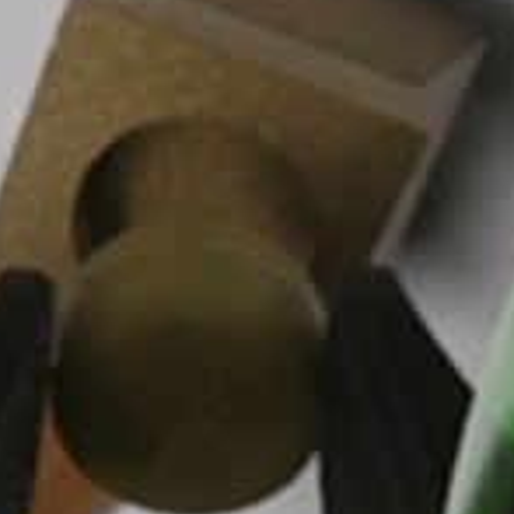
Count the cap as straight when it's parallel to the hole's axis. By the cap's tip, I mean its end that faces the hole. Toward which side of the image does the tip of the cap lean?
Left
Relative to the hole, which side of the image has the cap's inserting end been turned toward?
Left
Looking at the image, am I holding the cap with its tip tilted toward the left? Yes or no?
Yes
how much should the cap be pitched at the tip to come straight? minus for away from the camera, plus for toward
-9°
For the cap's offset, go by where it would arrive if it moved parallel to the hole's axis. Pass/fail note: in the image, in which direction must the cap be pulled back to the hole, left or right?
Left
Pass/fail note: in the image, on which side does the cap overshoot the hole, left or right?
Right
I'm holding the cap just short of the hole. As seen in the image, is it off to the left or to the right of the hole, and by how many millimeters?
To the right, 2.2 mm
